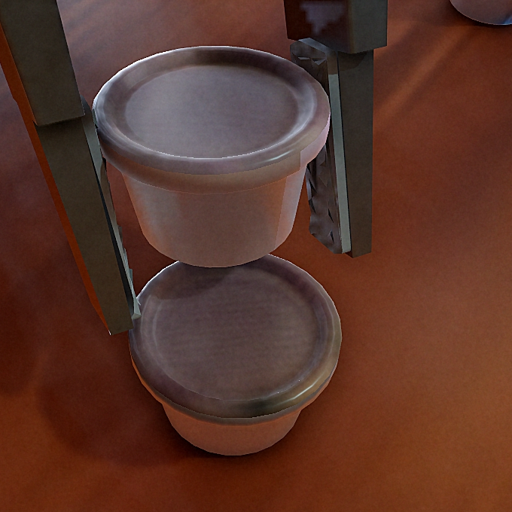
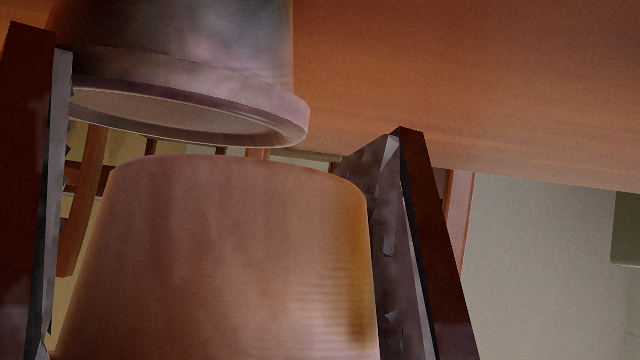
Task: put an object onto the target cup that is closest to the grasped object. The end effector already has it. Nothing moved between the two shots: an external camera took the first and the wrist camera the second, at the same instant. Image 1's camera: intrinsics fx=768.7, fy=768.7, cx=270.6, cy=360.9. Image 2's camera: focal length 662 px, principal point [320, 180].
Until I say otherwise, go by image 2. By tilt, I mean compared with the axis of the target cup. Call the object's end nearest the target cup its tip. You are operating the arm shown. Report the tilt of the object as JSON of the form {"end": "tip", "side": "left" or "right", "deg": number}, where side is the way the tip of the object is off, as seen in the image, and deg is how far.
{"end": "tip", "side": "left", "deg": 2}
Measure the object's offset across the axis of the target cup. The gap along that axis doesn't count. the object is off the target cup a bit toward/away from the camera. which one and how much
toward, 16.5 mm
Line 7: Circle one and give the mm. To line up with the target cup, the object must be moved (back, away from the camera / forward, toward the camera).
Back, away from the camera, 16.5 mm
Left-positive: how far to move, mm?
11.0 mm
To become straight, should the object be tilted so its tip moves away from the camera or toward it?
It should be tilted so its tip moves toward the camera.
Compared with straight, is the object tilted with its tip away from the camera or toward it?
It's tilted with its tip away from the camera.
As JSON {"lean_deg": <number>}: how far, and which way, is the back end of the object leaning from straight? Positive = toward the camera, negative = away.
{"lean_deg": 7}
